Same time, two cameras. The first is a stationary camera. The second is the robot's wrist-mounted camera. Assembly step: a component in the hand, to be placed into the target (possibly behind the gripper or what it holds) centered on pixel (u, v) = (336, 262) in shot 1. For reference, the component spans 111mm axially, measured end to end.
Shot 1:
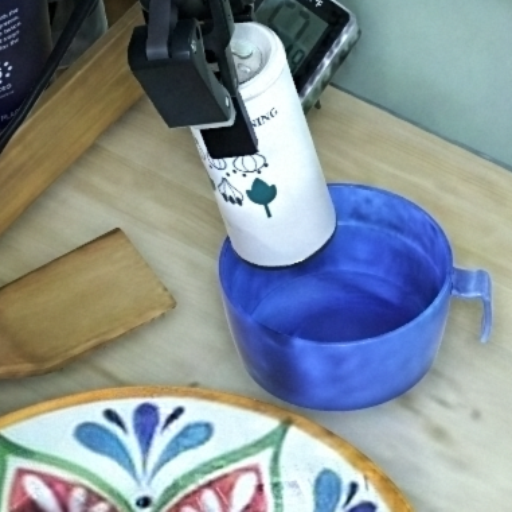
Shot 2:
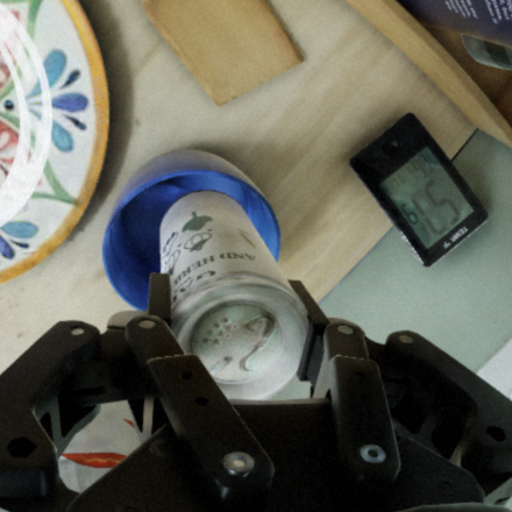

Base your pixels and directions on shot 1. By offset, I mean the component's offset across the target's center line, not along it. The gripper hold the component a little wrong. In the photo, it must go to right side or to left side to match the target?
Right side

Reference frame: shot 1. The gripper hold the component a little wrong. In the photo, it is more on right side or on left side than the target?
Left side

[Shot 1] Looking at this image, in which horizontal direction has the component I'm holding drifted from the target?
To the left.

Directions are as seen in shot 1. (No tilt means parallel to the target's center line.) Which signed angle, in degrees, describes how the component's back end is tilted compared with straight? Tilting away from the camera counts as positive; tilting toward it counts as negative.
-2°

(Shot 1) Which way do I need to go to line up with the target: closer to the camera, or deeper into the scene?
Closer to the camera.

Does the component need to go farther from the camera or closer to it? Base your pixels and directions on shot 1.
Closer to the camera, by 5.6 mm.

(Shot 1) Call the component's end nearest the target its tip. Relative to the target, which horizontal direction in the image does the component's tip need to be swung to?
Left

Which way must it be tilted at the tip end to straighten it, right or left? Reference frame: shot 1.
left

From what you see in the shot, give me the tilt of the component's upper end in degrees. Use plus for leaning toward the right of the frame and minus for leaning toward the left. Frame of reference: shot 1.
-11°
